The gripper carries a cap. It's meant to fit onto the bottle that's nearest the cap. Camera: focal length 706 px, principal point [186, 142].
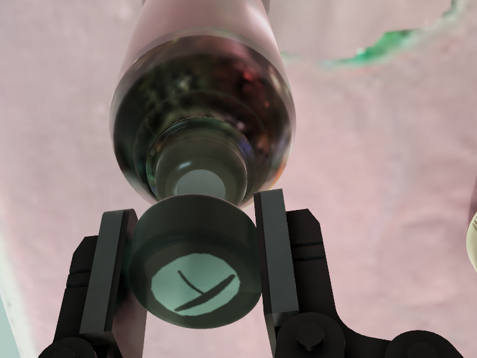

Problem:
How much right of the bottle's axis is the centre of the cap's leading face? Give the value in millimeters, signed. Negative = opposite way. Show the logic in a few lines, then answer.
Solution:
Leading end at [197, 240], bottle at [200, 191]
Gap along the axis ≈ 32.8 mm
Pushed straight on, it lands at [202, 179]
Its miss has a component of 0.7 px right
Scale that way ≈ 3.63 px/mm
Offset = 0.7 / 3.63 = 0.2 mm
So: 0.2
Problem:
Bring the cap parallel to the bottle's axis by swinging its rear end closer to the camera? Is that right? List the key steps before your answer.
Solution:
If it were straight, the cap would be seen about 30° from end-on
It's seen about 40° from end-on
Its rear end leans 40 - 30 = 10° farther from the camera, so its leading end points closer to the camera
So: yes
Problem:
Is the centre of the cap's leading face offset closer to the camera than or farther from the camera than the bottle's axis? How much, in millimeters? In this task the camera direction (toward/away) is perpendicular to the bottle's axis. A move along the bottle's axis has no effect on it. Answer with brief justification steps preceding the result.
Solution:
Leading end at [197, 240], bottle at [200, 191]
Gap along the axis ≈ 32.8 mm
Pushed straight on, it lands at [202, 179]
Its miss has a component of 11.7 px closer to the camera
Scale that way ≈ 3.28 px/mm
Offset = 11.7 / 3.28 = 3.6 mm
So: 3.6 mm closer
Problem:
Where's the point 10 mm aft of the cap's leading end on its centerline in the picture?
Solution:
[195, 269]
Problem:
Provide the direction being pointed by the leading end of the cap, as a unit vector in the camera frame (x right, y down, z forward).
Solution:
[0.05, -0.53, 0.85]
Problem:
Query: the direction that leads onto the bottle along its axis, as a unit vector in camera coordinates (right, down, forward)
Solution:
[0.05, -0.38, 0.92]
